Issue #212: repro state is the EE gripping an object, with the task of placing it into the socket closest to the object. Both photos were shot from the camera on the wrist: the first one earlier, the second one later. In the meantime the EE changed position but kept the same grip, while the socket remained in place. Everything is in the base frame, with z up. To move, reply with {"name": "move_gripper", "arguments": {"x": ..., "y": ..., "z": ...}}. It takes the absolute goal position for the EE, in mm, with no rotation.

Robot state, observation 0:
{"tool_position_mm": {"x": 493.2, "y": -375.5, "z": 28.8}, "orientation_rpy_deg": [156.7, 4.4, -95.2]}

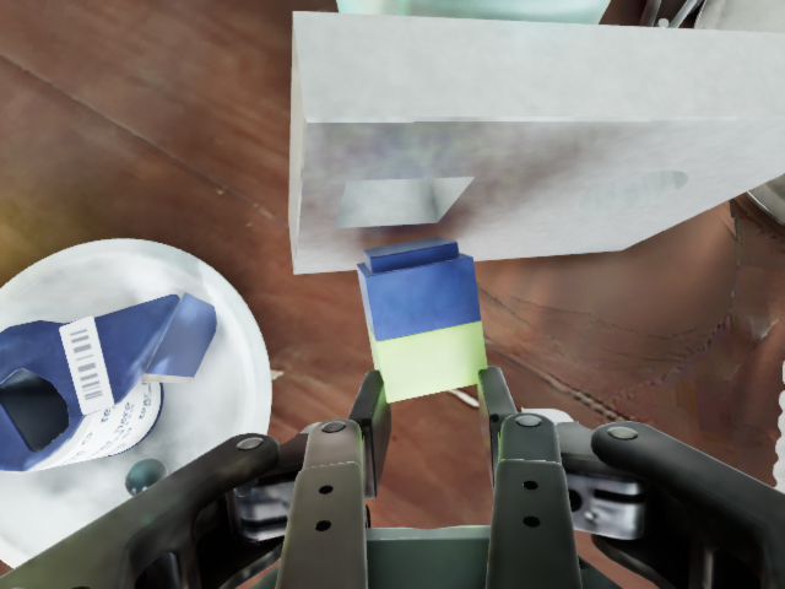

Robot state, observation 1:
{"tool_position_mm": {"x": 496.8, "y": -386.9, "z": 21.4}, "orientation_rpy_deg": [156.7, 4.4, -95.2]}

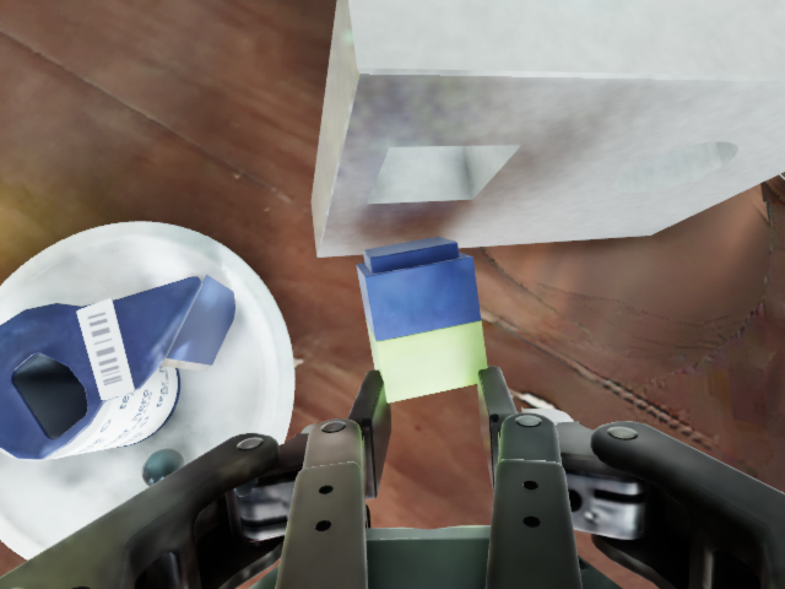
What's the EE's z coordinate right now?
21.4
